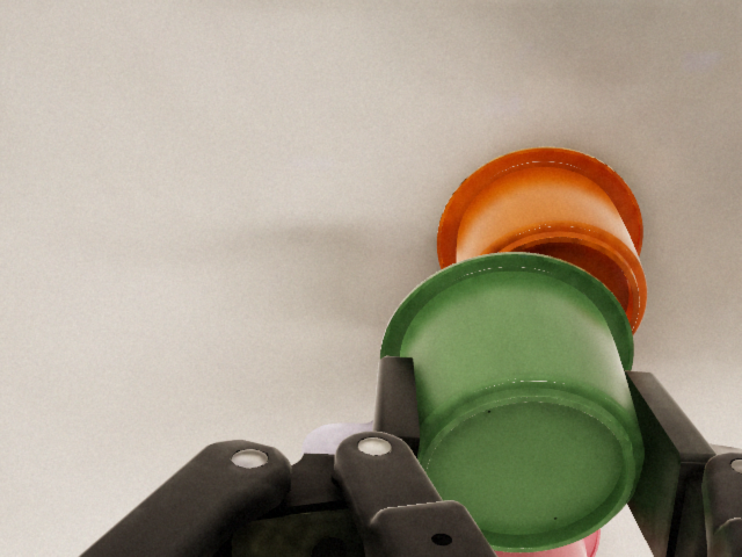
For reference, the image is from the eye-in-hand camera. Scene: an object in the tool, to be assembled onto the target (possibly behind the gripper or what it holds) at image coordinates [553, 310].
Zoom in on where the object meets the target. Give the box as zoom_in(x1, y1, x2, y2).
zoom_in(282, 97, 742, 557)
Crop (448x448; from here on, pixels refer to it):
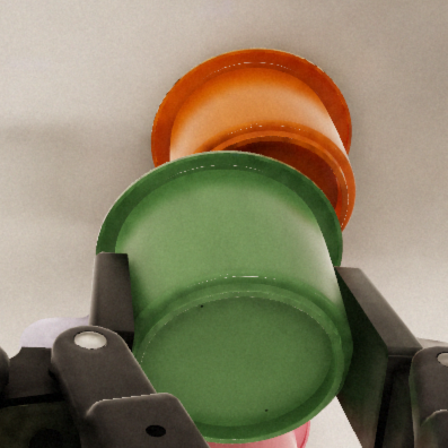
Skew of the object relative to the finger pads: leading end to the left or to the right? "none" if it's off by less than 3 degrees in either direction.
none
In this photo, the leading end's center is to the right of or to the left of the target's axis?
left
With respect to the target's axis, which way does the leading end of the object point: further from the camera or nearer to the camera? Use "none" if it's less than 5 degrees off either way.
none
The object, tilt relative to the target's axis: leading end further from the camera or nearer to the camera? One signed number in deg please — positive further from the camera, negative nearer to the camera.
-1
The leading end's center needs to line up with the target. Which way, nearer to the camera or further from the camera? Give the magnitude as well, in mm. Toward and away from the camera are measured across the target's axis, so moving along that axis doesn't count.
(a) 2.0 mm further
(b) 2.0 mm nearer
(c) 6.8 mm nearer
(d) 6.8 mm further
c
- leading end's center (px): [216, 253]
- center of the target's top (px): [264, 207]
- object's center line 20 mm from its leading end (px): [227, 312]
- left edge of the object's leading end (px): [98, 274]
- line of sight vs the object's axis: 37 degrees
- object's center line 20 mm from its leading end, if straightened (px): [223, 311]
